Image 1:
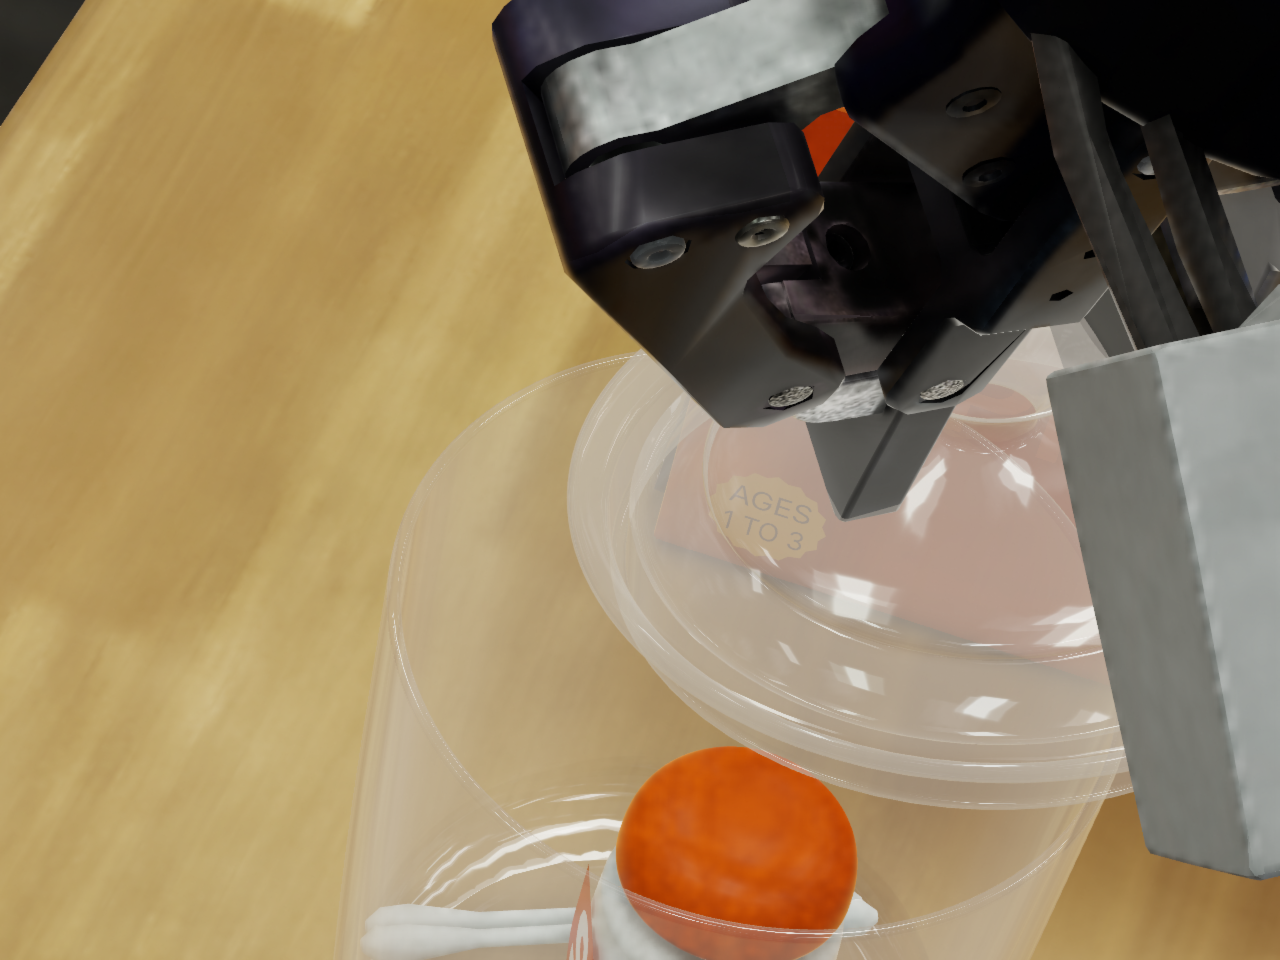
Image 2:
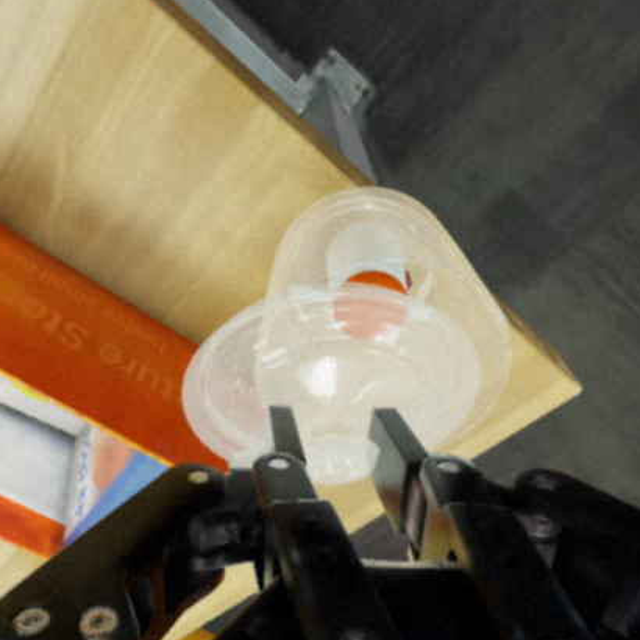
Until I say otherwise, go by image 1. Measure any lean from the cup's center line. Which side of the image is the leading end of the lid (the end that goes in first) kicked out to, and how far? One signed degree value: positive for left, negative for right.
-10.9°
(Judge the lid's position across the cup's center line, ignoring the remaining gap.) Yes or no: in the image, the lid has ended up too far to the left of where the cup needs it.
No
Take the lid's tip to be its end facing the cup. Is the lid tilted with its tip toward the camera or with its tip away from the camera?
It's tilted 7.3° with its tip toward the camera.
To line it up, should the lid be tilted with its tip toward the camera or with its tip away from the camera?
Tilt it 7.3° with its tip away from the camera.
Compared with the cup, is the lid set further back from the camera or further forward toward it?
Further back
